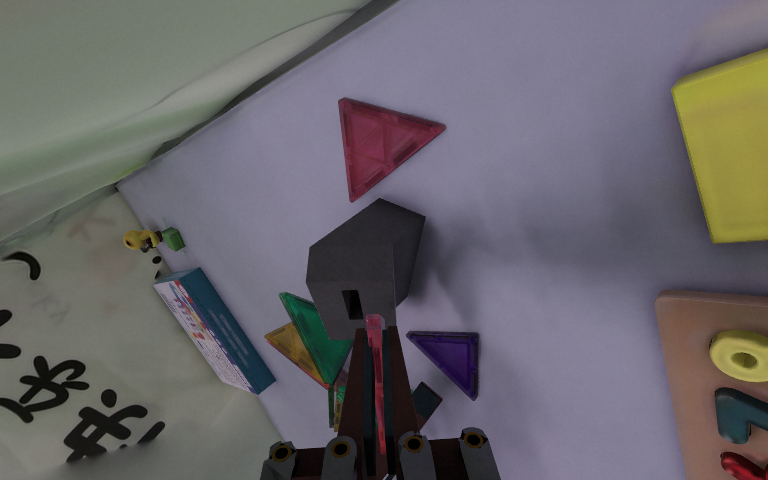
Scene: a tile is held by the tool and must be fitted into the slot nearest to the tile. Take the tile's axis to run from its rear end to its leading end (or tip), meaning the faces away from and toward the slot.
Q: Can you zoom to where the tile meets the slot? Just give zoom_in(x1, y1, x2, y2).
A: zoom_in(270, 260, 490, 480)
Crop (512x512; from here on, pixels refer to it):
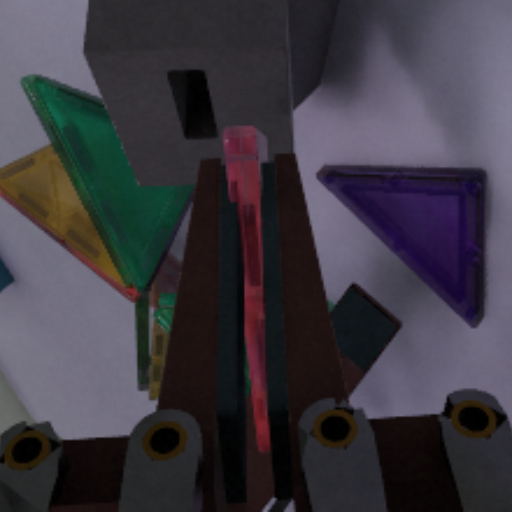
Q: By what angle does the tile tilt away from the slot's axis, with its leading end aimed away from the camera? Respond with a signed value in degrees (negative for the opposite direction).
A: 22.8
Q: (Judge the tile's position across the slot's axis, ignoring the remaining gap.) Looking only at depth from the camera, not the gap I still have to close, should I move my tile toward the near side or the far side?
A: Toward the far side.
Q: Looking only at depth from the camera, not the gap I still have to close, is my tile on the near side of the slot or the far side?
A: It's on the near side.
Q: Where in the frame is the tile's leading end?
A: (254, 137)
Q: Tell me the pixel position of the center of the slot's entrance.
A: (194, 106)
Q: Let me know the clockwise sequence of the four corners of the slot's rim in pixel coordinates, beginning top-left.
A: (165, 70), (204, 69), (219, 138), (185, 139)
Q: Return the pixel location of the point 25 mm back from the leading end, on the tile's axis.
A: (255, 214)
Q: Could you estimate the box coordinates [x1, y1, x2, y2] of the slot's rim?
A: [165, 69, 219, 139]
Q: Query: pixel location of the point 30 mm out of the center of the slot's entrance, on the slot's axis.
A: (190, 220)
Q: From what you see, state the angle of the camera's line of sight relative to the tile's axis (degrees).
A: 43.4
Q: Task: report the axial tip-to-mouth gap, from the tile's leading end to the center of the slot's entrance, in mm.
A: 10
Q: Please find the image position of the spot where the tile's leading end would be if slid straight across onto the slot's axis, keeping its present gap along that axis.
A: (193, 142)
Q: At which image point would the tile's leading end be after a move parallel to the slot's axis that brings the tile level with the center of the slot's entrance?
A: (254, 102)
